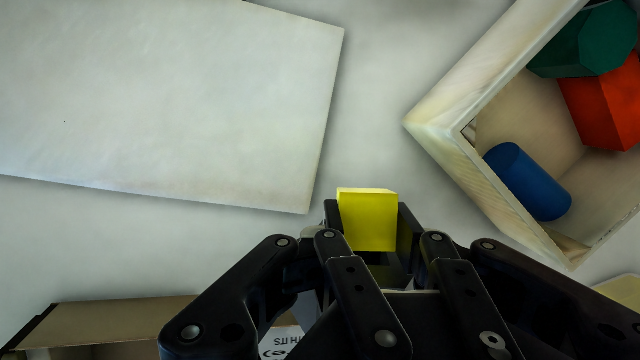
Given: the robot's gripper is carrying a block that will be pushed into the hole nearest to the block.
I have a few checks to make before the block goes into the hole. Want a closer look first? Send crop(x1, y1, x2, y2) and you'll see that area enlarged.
crop(280, 140, 440, 300)
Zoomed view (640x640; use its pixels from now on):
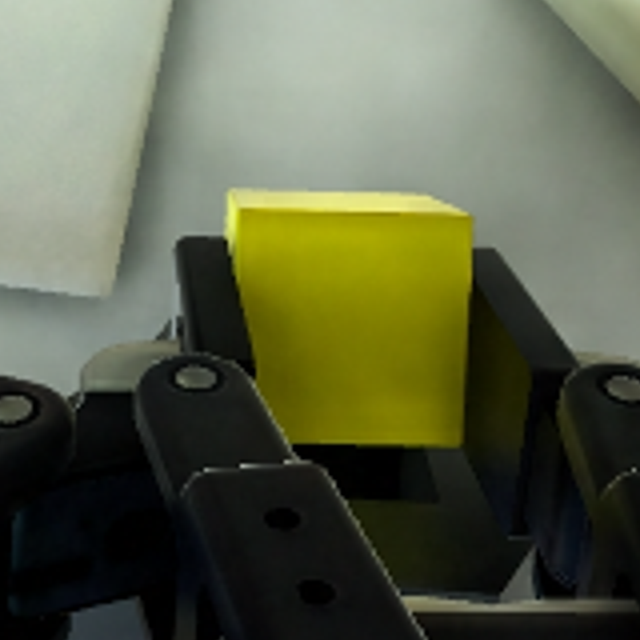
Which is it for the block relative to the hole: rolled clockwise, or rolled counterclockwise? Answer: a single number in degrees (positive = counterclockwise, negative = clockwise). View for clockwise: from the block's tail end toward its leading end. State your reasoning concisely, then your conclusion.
Across its leading end, its midline runs from [224, 411] to [441, 418]
Matched to the hole, that would run from [224, 410] to [441, 419]
So it's rolled about 2° counterclockwise
Answer: +2
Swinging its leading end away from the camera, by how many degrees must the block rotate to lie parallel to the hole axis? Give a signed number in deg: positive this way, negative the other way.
+12
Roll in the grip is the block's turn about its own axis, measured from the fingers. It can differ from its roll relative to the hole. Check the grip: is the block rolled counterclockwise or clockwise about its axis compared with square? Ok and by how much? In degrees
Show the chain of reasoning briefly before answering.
Across its leading end, its midline runs from [224, 411] to [441, 418]
Square in the fingers, that would run from [224, 413] to [439, 416]
So it's rolled about 4° clockwise
Answer: clockwise, 4 deg
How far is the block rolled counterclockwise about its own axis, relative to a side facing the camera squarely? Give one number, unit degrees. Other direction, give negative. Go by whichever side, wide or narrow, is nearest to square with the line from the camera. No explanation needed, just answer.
+8
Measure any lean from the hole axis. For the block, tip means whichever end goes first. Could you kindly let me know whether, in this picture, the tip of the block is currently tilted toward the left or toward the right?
The tip is tilted toward the right.
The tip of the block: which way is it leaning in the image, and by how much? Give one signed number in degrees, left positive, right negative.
-3°
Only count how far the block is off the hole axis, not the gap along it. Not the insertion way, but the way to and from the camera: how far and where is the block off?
6.1 mm too close to the camera
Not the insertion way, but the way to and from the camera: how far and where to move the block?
6.1 mm farther from the camera
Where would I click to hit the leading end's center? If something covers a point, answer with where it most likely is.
[332, 414]
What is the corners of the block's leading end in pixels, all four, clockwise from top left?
[220, 385], [419, 391], [466, 450], [228, 442]
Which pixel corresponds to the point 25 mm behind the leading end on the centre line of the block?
[339, 232]
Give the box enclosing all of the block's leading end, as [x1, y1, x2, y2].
[220, 385, 466, 450]
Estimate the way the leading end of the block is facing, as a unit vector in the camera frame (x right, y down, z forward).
[-0.03, 1.00, 0.06]
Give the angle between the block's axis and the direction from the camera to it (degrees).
76 deg
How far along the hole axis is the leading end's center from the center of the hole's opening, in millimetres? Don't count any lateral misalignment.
6.7 mm
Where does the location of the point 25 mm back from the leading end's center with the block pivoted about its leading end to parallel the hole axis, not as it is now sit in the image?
[348, 241]
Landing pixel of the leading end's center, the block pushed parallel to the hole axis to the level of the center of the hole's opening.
[328, 459]
